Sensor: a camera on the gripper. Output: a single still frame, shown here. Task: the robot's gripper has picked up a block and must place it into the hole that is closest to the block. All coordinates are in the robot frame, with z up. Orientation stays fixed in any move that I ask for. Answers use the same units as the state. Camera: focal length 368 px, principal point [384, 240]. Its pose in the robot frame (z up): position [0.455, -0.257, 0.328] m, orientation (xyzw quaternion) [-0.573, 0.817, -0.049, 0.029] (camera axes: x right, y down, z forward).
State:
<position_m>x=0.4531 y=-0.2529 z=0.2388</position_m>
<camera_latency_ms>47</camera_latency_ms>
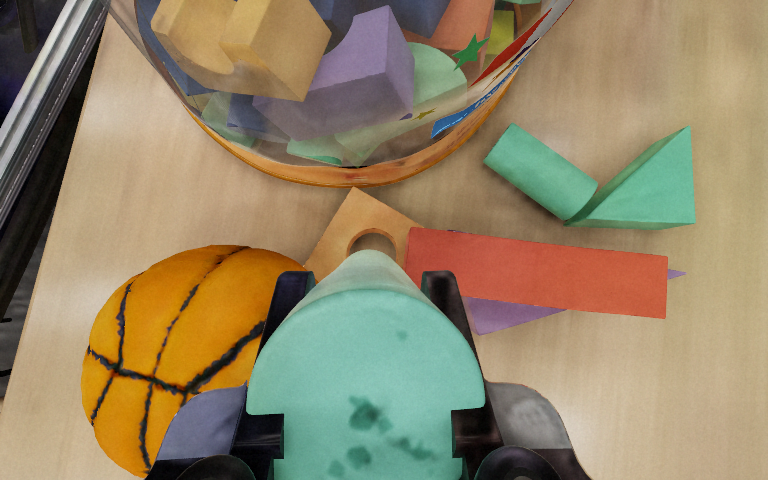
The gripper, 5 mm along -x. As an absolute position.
x=0.4481 y=-0.2529 z=0.2388
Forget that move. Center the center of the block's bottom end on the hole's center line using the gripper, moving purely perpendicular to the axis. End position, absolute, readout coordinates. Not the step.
x=0.4706 y=-0.2600 z=0.2388
